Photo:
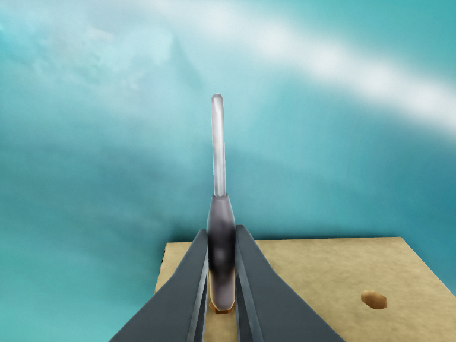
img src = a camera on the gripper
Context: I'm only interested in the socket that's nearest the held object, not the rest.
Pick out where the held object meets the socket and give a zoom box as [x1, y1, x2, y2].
[160, 212, 290, 342]
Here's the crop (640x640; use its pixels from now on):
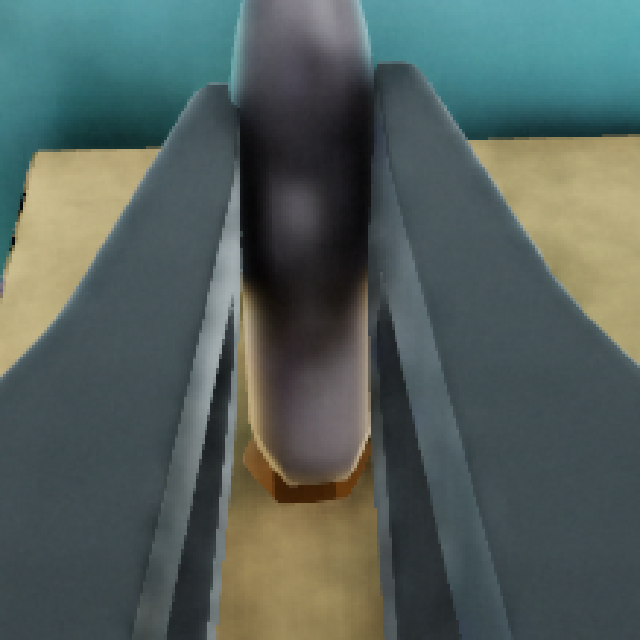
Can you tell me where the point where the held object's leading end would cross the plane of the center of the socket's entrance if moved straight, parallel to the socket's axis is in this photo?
[314, 453]
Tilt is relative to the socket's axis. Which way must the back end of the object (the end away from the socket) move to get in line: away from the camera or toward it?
Away from the camera
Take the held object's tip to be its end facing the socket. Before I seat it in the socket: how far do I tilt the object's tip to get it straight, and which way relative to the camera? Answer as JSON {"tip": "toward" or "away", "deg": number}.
{"tip": "toward", "deg": 5}
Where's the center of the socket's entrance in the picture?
[307, 452]
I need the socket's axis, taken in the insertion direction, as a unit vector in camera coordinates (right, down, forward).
[0.01, 0.91, 0.41]
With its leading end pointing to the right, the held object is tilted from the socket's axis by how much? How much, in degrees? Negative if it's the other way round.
0
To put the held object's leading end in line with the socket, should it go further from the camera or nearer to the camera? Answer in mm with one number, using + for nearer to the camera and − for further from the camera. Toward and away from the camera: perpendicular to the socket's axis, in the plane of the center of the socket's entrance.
0
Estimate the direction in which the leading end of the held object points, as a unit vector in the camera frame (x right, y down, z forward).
[0.01, 0.88, 0.48]
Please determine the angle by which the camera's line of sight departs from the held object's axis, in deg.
38
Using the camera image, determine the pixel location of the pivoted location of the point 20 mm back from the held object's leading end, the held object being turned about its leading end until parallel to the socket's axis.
[310, 259]
